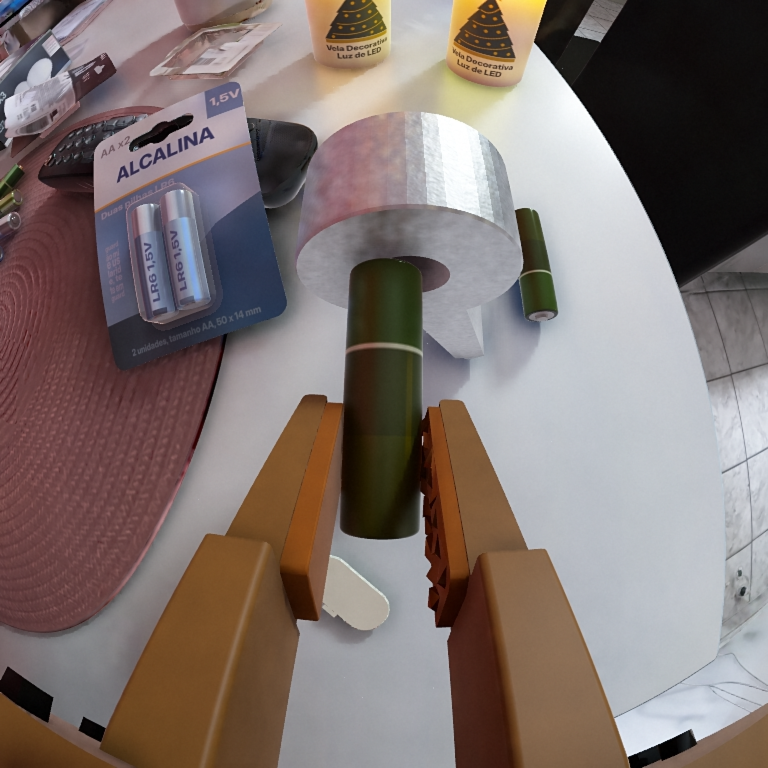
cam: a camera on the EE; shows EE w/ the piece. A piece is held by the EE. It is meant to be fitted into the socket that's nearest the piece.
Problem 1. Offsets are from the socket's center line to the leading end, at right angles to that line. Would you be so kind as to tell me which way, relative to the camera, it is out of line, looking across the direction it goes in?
Toward the camera

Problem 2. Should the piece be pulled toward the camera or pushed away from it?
pushed

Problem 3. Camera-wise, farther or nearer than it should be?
Nearer

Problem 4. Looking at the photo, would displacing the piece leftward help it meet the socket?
No
